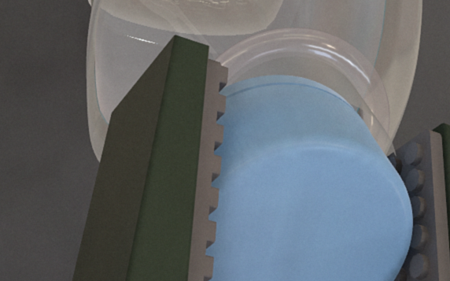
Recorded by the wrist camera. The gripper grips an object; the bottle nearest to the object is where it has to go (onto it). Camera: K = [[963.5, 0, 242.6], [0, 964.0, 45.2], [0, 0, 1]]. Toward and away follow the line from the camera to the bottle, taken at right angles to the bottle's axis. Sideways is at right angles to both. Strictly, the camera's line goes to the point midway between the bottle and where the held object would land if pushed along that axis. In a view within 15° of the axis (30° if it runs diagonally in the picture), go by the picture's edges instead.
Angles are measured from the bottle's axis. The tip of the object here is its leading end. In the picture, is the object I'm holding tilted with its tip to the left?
Yes
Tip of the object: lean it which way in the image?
Right
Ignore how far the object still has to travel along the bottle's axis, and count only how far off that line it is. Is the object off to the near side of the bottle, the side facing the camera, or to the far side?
near
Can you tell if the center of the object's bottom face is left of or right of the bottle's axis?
left
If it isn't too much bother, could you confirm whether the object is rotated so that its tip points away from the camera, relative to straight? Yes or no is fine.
No
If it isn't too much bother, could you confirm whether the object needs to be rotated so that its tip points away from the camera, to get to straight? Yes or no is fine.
Yes
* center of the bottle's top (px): (288, 130)
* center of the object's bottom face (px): (265, 173)
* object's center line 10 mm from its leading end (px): (283, 210)
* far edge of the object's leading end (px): (301, 253)
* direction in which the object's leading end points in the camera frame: [-0.22, -0.38, 0.90]
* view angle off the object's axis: 33.4°
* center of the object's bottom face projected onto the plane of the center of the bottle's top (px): (248, 130)
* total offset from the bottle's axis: 6.5 mm
